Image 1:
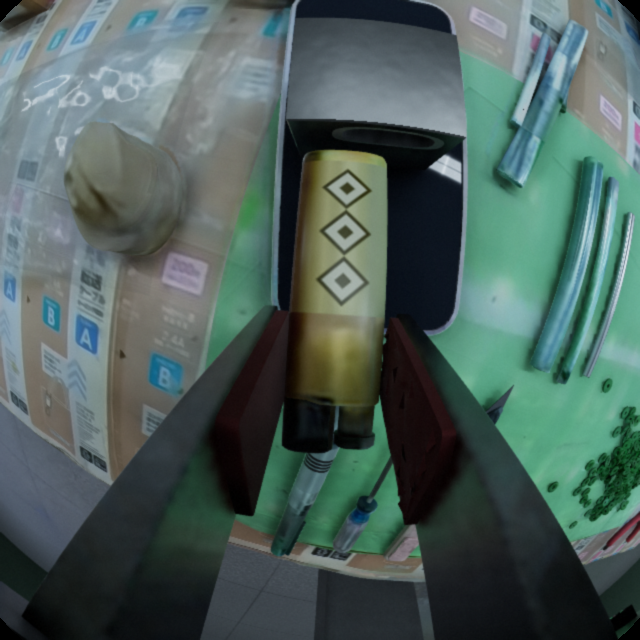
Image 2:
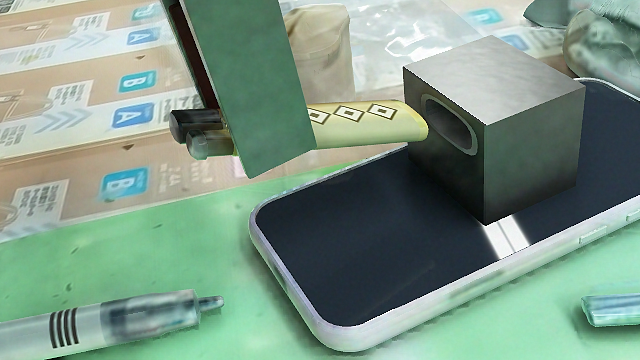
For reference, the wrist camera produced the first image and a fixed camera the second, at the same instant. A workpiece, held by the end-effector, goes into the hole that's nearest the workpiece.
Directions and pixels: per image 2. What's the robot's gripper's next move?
Tilt the workpiece's back end 14° toward the bottom of the picture and 10° to the far side, pivoting on its leading end. Move the workpiece 5.9 mm toward the bottom of the picture and 11.1 mm to the near side. Then push it straight in.
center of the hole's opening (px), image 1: (388, 138)
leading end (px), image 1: (345, 157)
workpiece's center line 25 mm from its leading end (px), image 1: (341, 235)
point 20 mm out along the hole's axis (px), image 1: (387, 203)
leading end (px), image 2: (410, 119)
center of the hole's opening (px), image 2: (447, 123)
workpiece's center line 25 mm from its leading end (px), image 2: (346, 123)
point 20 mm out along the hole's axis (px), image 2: (395, 143)
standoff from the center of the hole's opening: 6.7 mm
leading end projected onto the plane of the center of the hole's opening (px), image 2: (427, 112)
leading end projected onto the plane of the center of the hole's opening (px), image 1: (345, 136)
